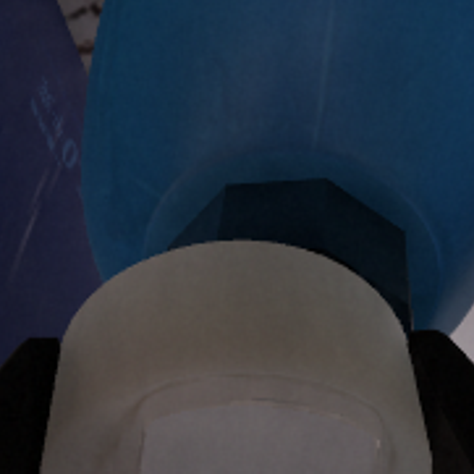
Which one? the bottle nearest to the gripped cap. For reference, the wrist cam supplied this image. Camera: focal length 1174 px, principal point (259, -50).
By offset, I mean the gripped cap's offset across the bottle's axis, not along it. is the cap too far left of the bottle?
yes
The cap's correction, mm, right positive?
4.6 mm
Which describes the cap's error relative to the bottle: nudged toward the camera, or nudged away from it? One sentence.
It's nudged toward the camera.
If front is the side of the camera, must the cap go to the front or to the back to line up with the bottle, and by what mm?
To the back, 4.6 mm.
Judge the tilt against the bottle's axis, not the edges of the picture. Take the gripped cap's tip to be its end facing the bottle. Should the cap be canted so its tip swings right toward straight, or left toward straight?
Right
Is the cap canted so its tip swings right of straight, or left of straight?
Left
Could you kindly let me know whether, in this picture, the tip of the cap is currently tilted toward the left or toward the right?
The tip is tilted toward the left.
